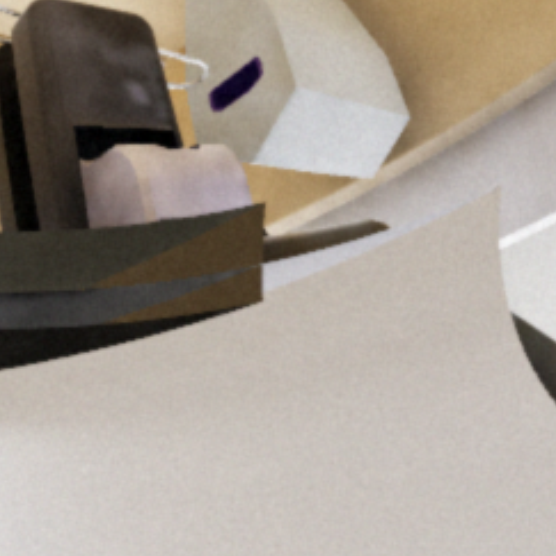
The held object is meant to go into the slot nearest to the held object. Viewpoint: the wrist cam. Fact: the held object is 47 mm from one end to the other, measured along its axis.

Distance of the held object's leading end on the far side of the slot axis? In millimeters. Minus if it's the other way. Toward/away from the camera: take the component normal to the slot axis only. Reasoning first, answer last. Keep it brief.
Leading end at (203, 79), slot at (235, 86)
Gap along the axis ≈ 11.9 mm
Pushed straight in, it lands at (249, 91)
Its miss has a component of 14.7 px to the near side
Scale that way ≈ 3.3 px/mm
Offset = 14.7 / 3.3 = 4.5 mm
So: -4.5
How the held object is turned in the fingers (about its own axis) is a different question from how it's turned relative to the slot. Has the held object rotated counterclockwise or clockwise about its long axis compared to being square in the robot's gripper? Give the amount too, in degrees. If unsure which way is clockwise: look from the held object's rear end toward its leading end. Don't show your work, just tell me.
2 deg clockwise
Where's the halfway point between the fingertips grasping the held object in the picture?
(64, 40)
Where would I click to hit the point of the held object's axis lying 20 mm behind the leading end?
(112, 53)
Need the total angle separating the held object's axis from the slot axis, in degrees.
1
